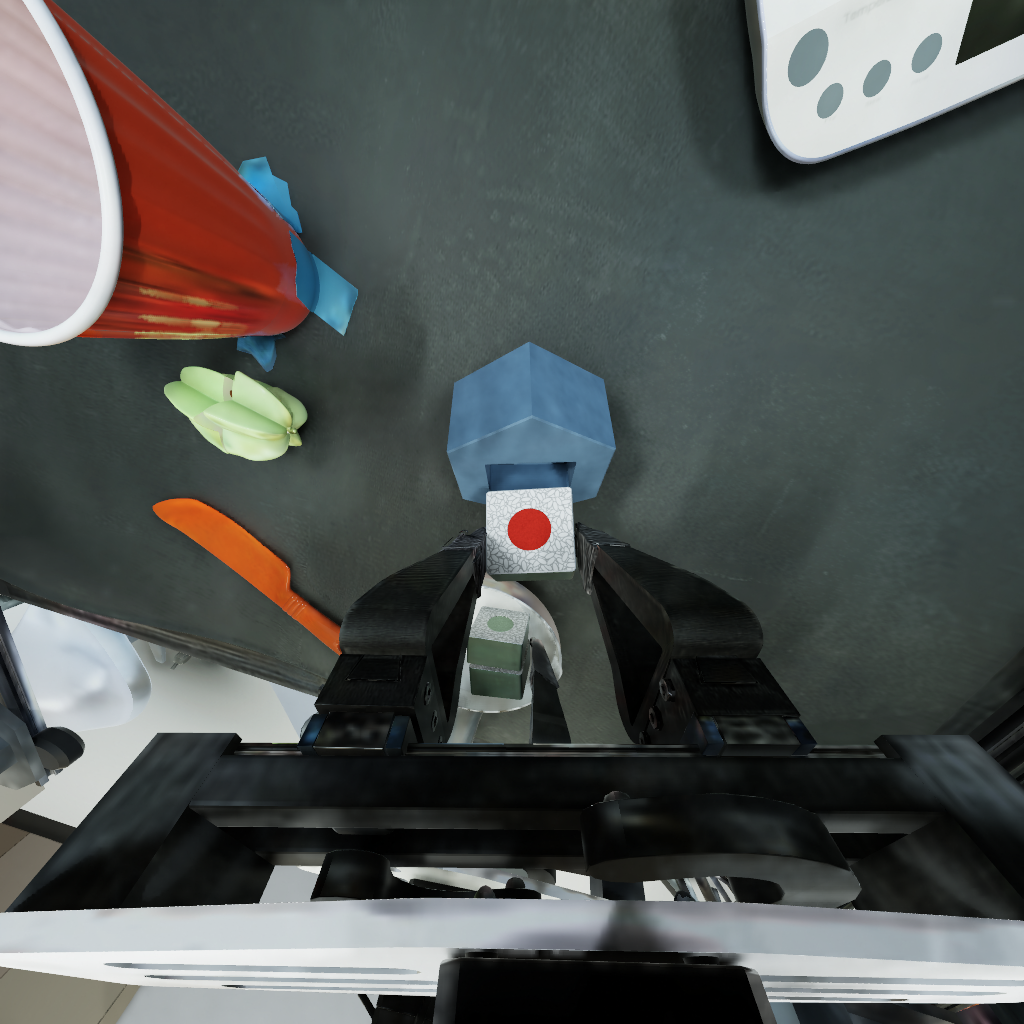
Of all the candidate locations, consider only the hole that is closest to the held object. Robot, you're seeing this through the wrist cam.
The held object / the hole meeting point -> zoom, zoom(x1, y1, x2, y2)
zoom(440, 410, 630, 600)
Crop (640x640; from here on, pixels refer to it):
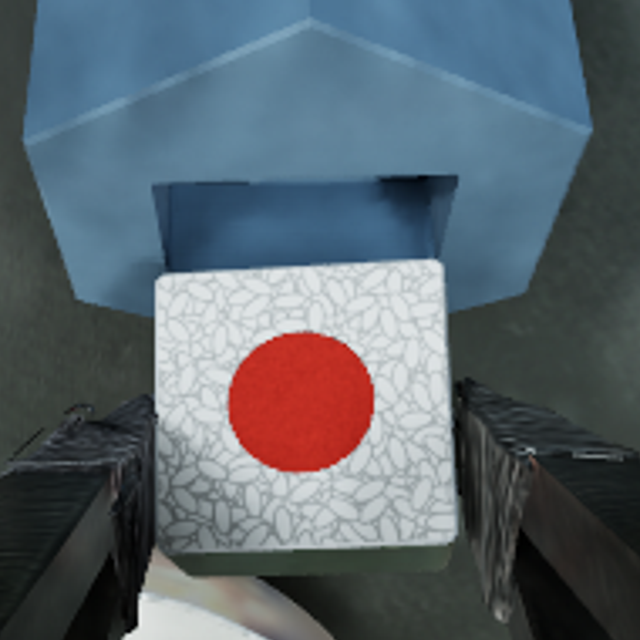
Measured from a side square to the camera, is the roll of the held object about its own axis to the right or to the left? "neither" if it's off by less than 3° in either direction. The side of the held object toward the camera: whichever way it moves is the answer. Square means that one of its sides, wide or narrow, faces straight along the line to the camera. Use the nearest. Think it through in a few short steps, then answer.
Across its leading end, its midline runs from [169, 303] to [440, 290]
Square to the camera, that would run from [167, 299] to [439, 294]
So it's rolled about 4° to the left
So: Left
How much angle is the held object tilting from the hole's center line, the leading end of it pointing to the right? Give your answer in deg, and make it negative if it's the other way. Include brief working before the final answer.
Leading end at [302, 296]
30 mm back along its center line: [306, 509]
If it were straight, that would be at [308, 503]
The difference has a component of 2.3 px to the left
At about 7.79 px/mm, that's 2.3 / 7.79 = 0.3 mm
Its back end leans asin(0.3 / 30) = 1° that way, so its leading end points to the right
So: 1
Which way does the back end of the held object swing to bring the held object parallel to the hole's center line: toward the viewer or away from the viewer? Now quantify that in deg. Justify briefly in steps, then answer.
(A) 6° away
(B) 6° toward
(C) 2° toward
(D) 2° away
If it were straight, the held object would be seen about 61° from end-on
It's seen about 67° from end-on
Its back end leans 67 - 61 = 6° away from the viewer, so its leading end points toward the viewer
So: B
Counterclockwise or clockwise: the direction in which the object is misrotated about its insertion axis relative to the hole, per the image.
counterclockwise
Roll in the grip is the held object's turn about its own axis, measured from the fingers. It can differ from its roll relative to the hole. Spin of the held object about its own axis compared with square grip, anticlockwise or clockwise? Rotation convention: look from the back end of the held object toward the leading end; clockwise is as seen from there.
Anticlockwise
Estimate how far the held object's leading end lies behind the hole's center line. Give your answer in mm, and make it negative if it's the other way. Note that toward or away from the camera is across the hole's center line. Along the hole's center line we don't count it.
5.2
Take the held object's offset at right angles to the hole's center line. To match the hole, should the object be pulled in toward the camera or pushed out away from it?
Pulled in
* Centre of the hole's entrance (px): [302, 228]
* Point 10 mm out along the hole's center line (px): [304, 291]
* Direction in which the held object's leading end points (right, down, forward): [0.00, -0.94, 0.35]
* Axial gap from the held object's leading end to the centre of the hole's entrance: 8.0 mm
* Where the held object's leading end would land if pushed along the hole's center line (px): [301, 247]
